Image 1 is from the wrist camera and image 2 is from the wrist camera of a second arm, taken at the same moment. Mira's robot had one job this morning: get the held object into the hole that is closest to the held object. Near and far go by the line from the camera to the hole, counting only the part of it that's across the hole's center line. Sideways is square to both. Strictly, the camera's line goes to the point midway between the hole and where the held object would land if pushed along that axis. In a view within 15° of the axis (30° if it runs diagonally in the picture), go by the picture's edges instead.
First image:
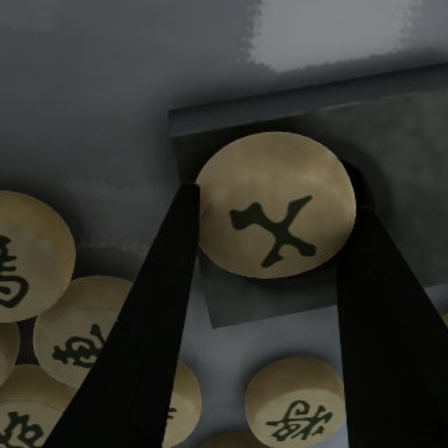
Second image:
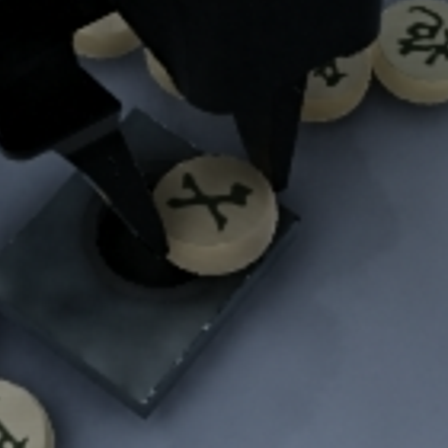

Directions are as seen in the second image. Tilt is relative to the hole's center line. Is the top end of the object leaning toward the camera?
No
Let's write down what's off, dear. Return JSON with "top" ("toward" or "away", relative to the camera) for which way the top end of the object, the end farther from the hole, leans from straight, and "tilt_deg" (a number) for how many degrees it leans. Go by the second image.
{"top": "away", "tilt_deg": 12}
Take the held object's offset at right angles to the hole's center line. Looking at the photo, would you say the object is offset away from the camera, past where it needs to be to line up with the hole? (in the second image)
No
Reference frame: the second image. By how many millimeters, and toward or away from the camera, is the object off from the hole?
2.5 mm toward the camera.
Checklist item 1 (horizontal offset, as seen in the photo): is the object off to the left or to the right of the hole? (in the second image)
Right
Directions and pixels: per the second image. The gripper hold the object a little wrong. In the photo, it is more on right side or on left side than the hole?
Right side
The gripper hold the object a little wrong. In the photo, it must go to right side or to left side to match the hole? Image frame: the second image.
Left side
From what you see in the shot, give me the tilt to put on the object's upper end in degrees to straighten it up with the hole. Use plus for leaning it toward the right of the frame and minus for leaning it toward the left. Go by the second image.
6°
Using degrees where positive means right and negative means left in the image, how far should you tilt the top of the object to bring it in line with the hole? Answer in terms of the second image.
6°
